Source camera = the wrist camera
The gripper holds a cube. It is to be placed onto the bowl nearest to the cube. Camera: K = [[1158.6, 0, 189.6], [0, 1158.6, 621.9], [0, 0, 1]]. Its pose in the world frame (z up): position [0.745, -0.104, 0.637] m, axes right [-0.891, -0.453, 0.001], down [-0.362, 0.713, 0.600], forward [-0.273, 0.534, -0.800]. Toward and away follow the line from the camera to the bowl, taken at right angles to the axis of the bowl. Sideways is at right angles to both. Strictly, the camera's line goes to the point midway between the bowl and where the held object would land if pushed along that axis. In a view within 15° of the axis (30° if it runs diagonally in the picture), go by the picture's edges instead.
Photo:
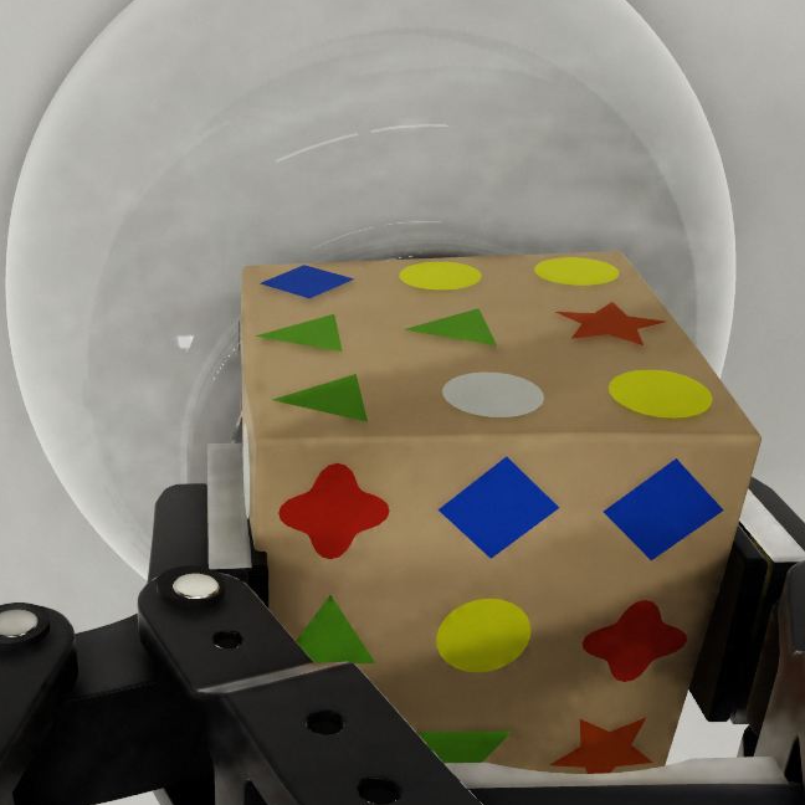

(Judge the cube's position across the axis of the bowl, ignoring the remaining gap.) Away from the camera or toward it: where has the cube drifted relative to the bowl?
Toward it

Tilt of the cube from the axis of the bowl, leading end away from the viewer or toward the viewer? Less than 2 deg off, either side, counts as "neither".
neither

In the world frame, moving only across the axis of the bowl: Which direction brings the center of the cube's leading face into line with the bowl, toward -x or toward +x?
-x

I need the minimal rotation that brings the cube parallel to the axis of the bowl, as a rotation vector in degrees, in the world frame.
[0, -1, 0]

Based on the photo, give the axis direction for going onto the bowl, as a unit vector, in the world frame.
[0.00, 0.00, -1.00]

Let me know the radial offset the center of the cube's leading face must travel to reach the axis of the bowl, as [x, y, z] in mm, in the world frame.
[-6.5, 10.2, 0.0]
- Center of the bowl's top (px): [407, 470]
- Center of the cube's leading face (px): [415, 425]
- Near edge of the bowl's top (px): [341, 268]
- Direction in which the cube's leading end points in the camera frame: [0.01, -0.60, 0.80]
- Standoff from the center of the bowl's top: 7.1 mm
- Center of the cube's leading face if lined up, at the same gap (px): [413, 492]
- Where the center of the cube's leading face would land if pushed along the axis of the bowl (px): [408, 404]
